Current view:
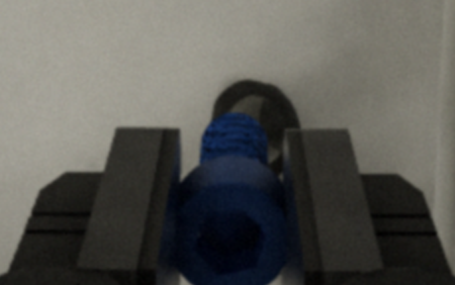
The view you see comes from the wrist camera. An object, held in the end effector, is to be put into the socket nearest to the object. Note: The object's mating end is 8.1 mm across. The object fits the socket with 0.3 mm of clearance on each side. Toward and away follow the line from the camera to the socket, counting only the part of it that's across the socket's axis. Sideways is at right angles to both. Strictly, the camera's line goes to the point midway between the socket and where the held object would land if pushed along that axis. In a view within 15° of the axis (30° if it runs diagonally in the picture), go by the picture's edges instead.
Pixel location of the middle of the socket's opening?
(254, 130)

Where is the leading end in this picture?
(234, 142)

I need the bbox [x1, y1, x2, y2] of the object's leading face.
[201, 110, 267, 174]

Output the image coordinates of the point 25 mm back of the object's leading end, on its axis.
(233, 226)

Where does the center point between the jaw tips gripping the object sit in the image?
(231, 242)

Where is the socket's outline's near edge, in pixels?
(284, 121)

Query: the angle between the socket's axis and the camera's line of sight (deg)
28.0 degrees

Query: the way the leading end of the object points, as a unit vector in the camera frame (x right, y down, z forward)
[-0.03, -0.15, 0.99]

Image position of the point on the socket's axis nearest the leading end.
(231, 138)

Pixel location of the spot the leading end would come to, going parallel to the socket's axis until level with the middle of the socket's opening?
(257, 135)

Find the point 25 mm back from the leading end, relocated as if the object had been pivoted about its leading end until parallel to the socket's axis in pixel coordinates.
(126, 177)

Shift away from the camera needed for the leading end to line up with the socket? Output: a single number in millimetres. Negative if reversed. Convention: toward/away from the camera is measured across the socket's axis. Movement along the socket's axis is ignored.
0

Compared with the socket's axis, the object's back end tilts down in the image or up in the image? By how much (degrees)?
Down, 19.2 degrees

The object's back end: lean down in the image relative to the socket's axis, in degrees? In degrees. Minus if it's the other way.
19.2

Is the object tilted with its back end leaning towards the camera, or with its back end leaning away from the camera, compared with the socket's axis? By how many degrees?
Towards, 22.5 degrees

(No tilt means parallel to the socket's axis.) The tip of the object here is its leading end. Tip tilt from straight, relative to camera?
22.5° away from the camera.

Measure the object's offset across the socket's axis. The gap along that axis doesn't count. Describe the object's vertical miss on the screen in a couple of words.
Too far down

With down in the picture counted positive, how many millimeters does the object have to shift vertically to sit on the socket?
-1 mm
